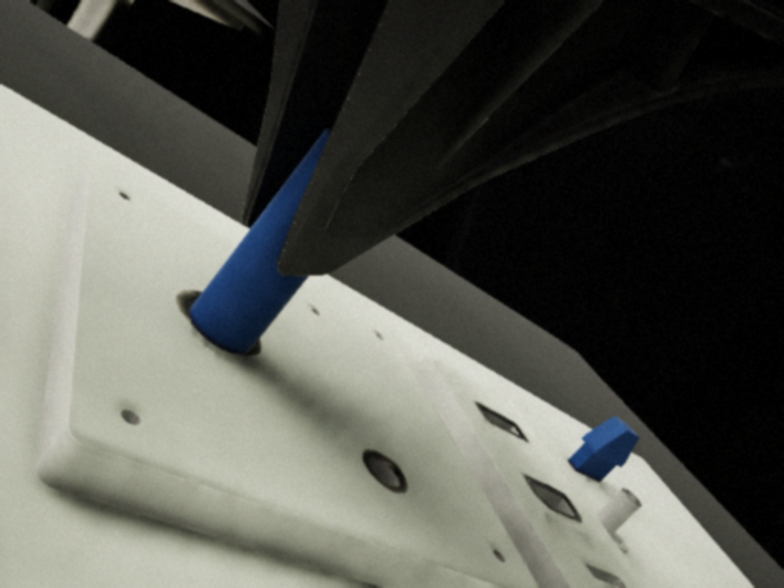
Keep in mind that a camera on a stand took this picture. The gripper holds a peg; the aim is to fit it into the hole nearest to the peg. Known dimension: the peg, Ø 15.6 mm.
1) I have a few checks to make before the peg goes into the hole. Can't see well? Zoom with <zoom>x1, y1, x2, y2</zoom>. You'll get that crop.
<zoom>160, 220, 350, 410</zoom>
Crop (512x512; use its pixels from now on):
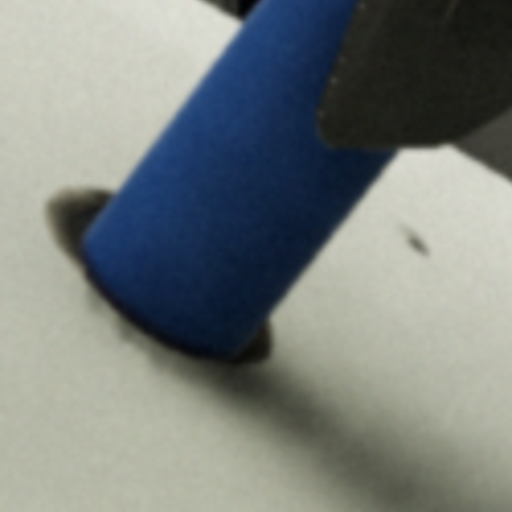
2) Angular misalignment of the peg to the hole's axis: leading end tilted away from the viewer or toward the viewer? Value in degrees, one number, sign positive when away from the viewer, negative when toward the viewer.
0
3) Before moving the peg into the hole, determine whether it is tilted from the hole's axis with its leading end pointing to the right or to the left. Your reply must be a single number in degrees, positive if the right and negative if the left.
0
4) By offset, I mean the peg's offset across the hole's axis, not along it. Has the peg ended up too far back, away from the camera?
No
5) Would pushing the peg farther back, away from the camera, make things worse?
No
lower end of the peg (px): (159, 298)
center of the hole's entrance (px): (166, 273)
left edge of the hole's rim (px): (81, 212)
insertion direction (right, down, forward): [-0.62, 0.75, 0.22]
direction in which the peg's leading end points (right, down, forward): [-0.62, 0.75, 0.22]
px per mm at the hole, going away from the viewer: 4.7
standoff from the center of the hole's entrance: 0.8 mm
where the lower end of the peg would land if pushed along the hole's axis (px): (154, 305)
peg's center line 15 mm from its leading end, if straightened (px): (267, 157)
